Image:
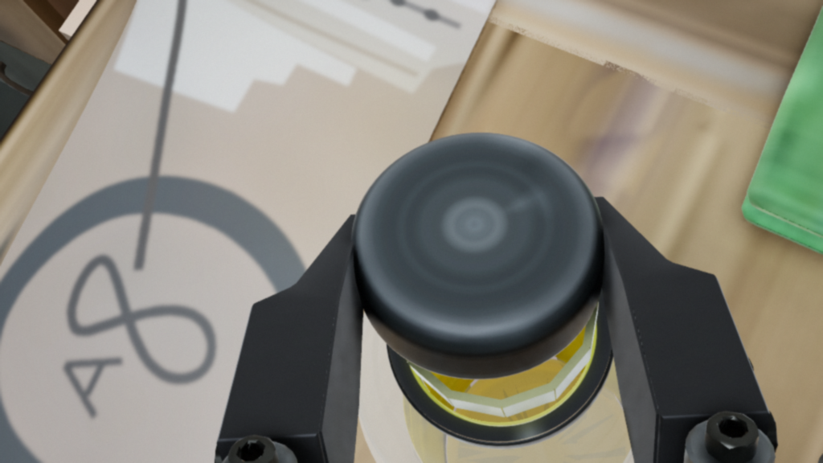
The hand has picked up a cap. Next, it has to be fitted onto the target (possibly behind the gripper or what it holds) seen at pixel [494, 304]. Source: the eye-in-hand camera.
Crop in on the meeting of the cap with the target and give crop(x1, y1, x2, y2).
crop(250, 53, 660, 463)
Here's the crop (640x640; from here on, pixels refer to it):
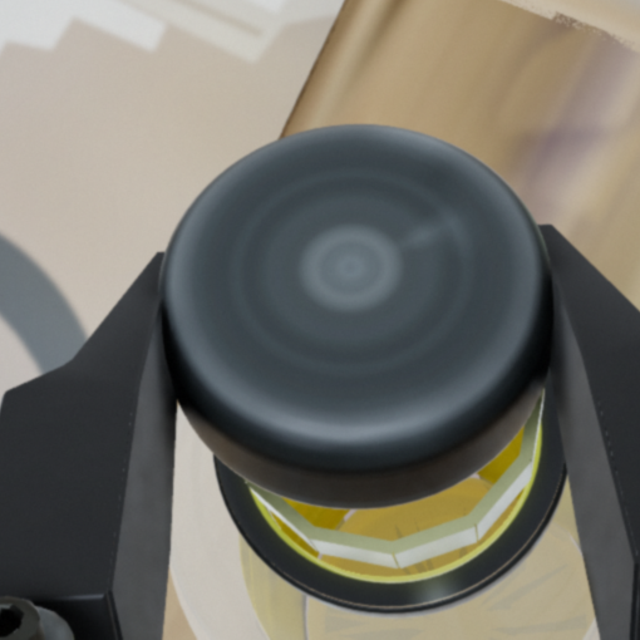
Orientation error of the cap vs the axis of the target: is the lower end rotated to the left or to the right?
Left
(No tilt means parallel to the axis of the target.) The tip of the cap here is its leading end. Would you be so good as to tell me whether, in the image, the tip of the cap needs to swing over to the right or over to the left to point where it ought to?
It needs to swing 6° over to the right.
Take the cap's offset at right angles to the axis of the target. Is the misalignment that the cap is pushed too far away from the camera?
Yes
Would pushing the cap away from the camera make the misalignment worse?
Yes
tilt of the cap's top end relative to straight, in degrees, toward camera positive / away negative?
-11°
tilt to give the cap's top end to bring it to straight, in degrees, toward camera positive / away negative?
+11°
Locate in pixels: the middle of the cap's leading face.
(356, 333)
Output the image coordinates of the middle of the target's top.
(381, 392)
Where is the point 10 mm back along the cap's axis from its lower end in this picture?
(352, 285)
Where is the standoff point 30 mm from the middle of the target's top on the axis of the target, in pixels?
(355, 304)
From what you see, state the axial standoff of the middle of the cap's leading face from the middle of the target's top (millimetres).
5.3 mm
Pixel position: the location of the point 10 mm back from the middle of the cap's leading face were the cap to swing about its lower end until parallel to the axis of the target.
(347, 303)
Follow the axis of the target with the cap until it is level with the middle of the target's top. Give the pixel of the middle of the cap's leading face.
(361, 347)
